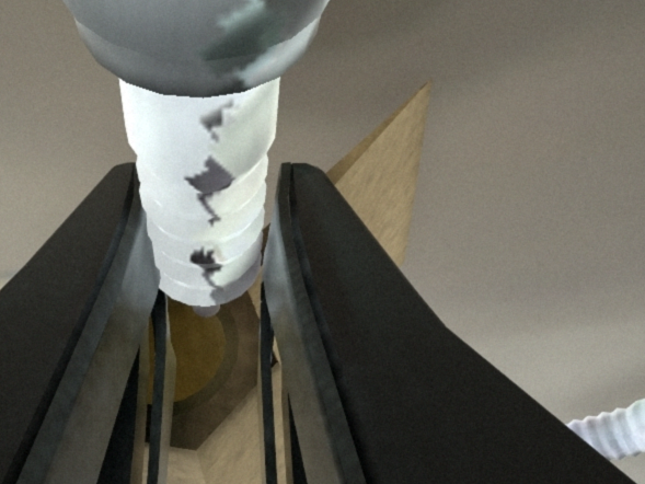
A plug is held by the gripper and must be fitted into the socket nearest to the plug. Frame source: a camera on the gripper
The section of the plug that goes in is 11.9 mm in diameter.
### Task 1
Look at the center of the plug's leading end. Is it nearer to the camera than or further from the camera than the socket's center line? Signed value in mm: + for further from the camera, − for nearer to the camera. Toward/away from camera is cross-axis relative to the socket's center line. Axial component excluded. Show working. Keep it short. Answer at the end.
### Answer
Leading end at (206, 304), socket at (161, 345)
Gap along the axis ≈ 5.3 mm
Pushed straight in, it lands at (210, 329)
Its miss has a component of 3.5 px further from the camera
Scale that way ≈ 7.85 px/mm
Offset = 3.5 / 7.85 = 0.4 mm
Answer: 0.4

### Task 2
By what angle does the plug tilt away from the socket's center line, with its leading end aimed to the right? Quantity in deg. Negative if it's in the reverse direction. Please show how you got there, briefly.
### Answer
Leading end at (206, 304)
30 mm back along its center line: (200, 107)
If it were straight, that would be at (167, 104)
The difference has a component of 31.2 px to the right
At about 12.84 px/mm, that's 31.2 / 12.84 = 2.4 mm
Its rear end leans asin(2.4 / 30) = 5° that way, so its leading end points to the left
Answer: -5

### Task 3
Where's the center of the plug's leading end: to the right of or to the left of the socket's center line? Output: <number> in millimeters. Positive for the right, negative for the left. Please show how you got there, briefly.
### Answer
Leading end at (206, 304), socket at (161, 345)
Gap along the axis ≈ 5.3 mm
Pushed straight in, it lands at (210, 329)
Its miss has a component of 51.7 px to the right
Scale that way ≈ 9.09 px/mm
Offset = 51.7 / 9.09 = 5.7 mm
Answer: 5.7

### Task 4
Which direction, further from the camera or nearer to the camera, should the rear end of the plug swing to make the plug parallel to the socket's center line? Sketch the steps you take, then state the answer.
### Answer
If it were straight, the plug would be seen about 32° from end-on
It's seen about 31° from end-on
Its rear end leans 32 - 31 = 1° nearer to the camera, so its leading end points further from the camera
Answer: further

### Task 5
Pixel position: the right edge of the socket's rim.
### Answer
(223, 329)

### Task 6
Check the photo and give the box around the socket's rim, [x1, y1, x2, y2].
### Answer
[99, 291, 224, 404]

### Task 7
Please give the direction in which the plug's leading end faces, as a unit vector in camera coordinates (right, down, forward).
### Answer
[-0.03, 0.57, 0.82]

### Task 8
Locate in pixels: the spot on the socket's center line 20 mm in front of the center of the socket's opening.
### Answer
(130, 240)

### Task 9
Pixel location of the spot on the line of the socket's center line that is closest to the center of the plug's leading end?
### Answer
(154, 321)

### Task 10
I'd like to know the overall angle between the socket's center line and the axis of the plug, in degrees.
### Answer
5 deg
